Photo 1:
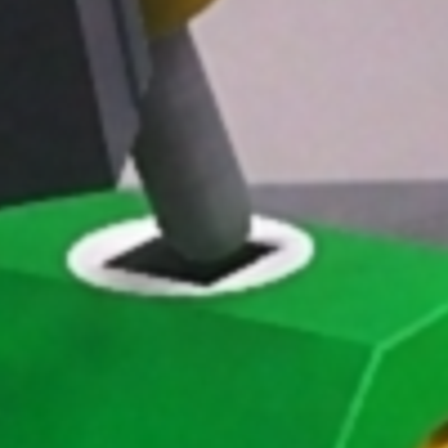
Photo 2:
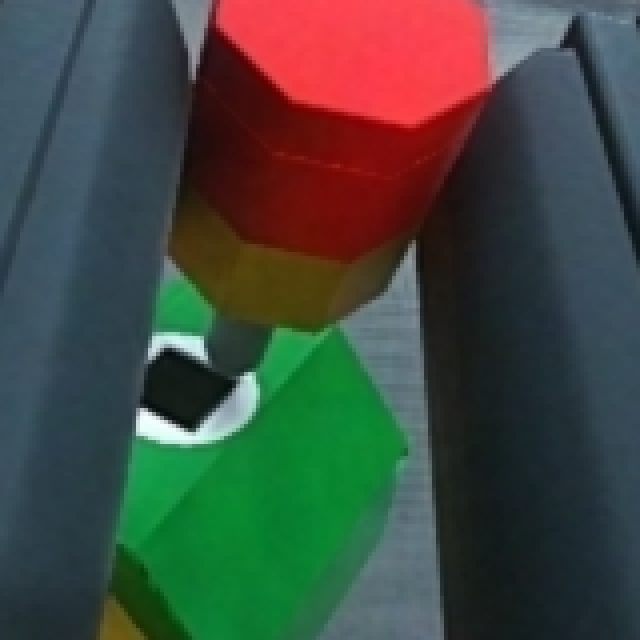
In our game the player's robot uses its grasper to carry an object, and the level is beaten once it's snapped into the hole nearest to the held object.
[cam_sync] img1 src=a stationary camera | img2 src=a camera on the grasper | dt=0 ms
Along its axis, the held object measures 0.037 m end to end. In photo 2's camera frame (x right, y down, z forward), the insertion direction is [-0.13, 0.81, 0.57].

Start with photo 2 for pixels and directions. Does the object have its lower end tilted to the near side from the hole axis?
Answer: No
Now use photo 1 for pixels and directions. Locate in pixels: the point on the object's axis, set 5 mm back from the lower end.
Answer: (185, 162)
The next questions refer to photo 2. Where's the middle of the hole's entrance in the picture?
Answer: (179, 386)
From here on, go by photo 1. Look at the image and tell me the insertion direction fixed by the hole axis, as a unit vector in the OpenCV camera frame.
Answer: [0.07, 0.95, 0.31]
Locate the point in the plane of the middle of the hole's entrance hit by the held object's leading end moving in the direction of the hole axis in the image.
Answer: (219, 277)
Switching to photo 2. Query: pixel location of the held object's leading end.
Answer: (229, 360)
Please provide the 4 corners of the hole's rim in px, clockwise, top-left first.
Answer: (121, 390), (168, 348), (235, 381), (190, 427)
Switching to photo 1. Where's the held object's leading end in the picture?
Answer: (218, 248)
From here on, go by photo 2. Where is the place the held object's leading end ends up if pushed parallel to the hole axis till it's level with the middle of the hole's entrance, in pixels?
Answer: (227, 375)
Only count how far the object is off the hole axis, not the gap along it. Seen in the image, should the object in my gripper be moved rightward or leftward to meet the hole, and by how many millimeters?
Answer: Leftward, 4 mm
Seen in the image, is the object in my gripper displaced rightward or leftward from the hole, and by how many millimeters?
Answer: Rightward, 4 mm
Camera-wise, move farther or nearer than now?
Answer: Nearer
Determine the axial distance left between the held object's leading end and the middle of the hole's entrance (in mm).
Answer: 2
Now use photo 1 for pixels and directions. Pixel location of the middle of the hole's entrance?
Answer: (190, 253)
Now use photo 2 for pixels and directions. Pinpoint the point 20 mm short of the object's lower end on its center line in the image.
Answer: (286, 206)
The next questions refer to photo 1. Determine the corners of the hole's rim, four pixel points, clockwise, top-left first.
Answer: (101, 261), (176, 225), (278, 245), (204, 282)
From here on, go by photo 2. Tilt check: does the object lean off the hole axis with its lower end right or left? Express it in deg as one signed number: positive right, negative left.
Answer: -6
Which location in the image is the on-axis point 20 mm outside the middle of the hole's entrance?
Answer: (205, 177)
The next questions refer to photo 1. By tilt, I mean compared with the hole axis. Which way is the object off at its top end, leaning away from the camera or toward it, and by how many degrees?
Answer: Toward the camera, 3°
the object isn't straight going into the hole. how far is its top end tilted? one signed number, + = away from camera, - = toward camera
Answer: -3°
